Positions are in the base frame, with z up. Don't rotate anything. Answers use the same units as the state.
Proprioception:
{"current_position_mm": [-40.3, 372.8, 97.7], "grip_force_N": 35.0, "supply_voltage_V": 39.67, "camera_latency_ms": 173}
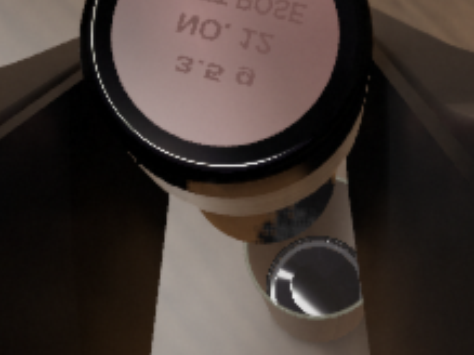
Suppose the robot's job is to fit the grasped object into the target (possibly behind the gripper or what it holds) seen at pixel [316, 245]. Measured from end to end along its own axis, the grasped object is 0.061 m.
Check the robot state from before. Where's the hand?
[-40.3, 372.8, 97.7]
